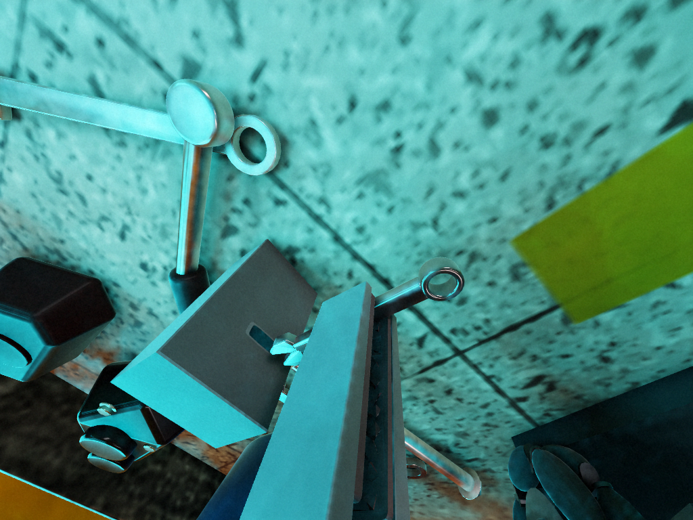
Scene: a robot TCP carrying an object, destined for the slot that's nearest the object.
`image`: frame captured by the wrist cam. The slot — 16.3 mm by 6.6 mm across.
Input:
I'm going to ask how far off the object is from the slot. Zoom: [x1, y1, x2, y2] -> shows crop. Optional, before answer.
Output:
[200, 300, 330, 430]
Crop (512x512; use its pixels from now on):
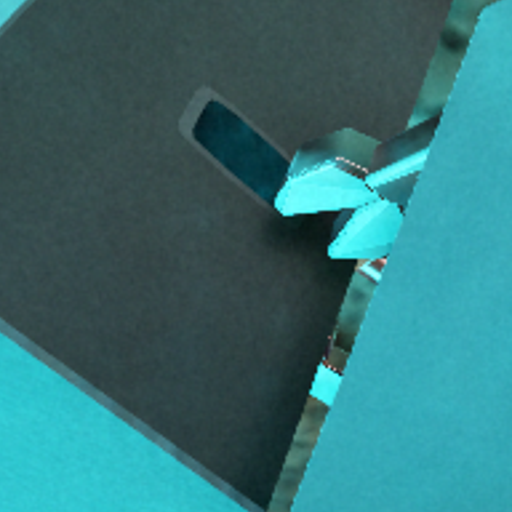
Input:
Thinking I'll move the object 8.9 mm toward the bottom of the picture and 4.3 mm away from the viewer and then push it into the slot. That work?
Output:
Not yet. That move goes the wrong way. Move the object 8.9 mm toward the top of the picture and 4.3 mm away from the viewer. Then push it straight in.
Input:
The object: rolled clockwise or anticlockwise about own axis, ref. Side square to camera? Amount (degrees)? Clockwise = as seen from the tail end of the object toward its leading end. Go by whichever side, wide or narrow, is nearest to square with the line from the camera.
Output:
Anticlockwise, 36 degrees
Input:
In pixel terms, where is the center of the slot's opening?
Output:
(250, 157)
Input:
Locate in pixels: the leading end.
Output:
(309, 217)
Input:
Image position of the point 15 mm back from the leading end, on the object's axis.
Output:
(410, 169)
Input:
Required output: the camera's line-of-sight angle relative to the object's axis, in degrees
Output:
46 degrees
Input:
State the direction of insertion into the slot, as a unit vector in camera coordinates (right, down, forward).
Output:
[-0.80, 0.47, 0.37]
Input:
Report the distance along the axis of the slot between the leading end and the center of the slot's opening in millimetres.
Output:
9.1 mm
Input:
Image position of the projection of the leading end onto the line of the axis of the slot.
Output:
(303, 129)
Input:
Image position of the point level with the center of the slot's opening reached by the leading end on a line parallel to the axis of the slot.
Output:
(253, 244)
